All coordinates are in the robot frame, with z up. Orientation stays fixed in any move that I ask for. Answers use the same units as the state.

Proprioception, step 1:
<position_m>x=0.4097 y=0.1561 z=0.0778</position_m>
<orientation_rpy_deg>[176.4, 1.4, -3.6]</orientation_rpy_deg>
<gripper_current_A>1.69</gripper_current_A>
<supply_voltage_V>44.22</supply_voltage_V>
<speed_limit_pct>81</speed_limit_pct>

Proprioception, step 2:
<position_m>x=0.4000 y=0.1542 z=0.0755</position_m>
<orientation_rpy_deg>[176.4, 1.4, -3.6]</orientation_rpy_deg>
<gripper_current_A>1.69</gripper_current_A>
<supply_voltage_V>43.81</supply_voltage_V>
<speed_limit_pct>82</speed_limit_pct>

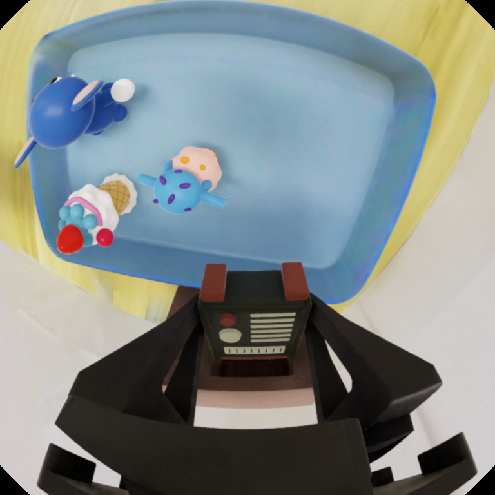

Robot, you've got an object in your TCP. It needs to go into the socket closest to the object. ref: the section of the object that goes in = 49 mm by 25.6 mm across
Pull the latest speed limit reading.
82%
